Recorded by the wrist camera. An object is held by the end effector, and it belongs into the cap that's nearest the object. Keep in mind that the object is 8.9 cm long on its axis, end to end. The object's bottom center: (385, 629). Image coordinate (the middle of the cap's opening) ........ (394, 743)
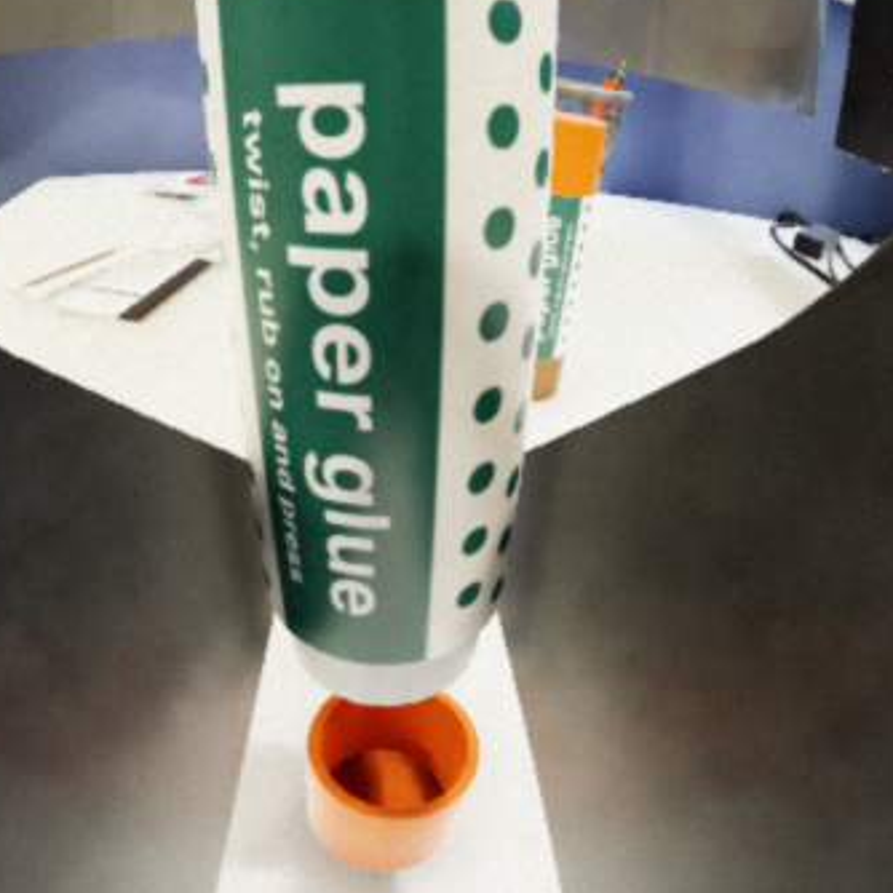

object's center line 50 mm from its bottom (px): (382, 232)
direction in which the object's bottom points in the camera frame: [0.04, 0.83, 0.55]
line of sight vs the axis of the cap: 32°
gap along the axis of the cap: 33.0 mm
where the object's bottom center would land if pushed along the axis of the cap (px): (367, 759)
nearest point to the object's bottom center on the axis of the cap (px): (418, 611)
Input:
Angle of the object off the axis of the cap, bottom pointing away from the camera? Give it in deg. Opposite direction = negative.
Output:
1
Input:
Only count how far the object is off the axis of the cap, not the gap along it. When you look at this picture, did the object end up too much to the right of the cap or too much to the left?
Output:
left
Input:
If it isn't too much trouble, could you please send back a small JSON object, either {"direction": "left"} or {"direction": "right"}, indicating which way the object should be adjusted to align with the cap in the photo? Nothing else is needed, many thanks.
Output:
{"direction": "right"}
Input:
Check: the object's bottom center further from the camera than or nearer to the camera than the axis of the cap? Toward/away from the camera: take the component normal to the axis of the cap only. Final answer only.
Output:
nearer
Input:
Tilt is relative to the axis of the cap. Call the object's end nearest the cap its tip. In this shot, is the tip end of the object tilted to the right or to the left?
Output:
It's tilted to the right.
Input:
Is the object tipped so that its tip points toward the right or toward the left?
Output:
Its tip points toward the right.
